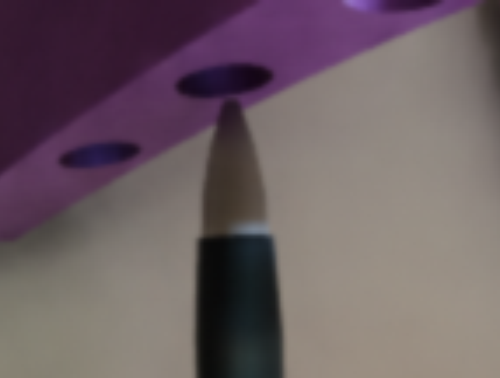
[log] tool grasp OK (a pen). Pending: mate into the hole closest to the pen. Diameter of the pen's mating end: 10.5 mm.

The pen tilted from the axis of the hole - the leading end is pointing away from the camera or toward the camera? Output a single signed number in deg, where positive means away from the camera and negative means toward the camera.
-8
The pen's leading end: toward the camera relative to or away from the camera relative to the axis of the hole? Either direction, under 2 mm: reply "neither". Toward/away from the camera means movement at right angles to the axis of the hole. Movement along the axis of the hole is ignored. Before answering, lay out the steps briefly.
Leading end at [230, 99], hole at [224, 81]
Gap along the axis ≈ 3.7 mm
Pushed straight in, it lands at [226, 72]
Its miss has a component of 8.4 px toward the camera
Scale that way ≈ 2.67 px/mm
Offset = 8.4 / 2.67 = 3.1 mm
=> Toward
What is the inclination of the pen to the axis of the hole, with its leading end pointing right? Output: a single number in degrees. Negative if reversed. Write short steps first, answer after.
Leading end at [230, 99]
30 mm back along its center line: [238, 337]
If it were straight, that would be at [264, 333]
The difference has a component of 26.4 px left
At about 8.43 px/mm, that's 26.4 / 8.43 = 3.1 mm
Its tail end leans asin(3.1 / 30) = 6° that way, so its leading end points right
=> 6
